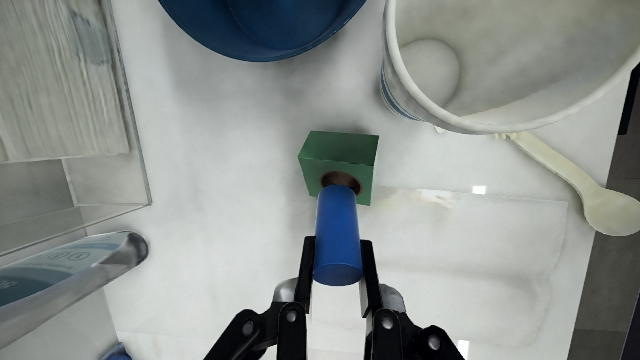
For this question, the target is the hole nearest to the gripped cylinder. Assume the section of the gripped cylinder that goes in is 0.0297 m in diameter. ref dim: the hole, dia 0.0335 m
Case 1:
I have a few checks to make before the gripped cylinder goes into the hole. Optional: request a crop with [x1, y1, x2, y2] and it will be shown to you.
[220, 120, 400, 300]
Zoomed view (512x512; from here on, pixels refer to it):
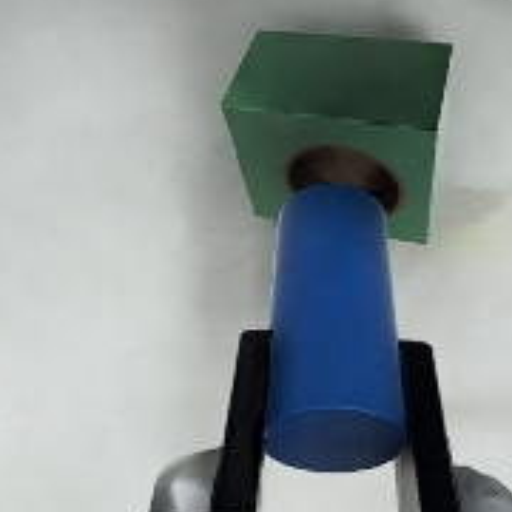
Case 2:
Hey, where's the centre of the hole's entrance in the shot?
(342, 187)
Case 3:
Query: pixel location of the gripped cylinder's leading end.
(331, 221)
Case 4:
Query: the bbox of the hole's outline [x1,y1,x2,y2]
[288, 149, 399, 220]
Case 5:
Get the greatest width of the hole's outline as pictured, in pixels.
114 px
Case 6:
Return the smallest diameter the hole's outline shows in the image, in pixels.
67 px
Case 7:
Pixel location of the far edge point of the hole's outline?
(333, 216)
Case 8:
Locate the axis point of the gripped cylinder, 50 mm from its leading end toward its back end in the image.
(333, 393)
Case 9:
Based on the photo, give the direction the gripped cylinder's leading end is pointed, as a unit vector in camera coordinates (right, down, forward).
[0.05, -0.66, 0.75]
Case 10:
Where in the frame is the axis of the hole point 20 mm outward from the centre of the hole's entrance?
(326, 243)
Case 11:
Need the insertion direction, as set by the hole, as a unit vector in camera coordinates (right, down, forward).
[0.28, -0.76, 0.59]
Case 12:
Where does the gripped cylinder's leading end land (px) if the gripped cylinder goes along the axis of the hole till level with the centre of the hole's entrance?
(343, 179)
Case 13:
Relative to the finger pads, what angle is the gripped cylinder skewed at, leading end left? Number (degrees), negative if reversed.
0
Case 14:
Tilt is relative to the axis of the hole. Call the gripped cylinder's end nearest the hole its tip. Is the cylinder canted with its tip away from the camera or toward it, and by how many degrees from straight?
Tip away from the camera, 12°
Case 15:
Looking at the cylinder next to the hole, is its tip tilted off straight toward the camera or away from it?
Its tip is tilted off away from the camera.
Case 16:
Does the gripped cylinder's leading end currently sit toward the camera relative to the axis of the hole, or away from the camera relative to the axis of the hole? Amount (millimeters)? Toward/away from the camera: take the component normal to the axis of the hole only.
toward, 3.6 mm
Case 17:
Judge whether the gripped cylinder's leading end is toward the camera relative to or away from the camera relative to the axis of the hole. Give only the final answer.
toward
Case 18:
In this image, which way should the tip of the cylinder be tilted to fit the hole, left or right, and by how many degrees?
Right, 12 degrees
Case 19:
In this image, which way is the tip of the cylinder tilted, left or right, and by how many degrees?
Left, 12 degrees
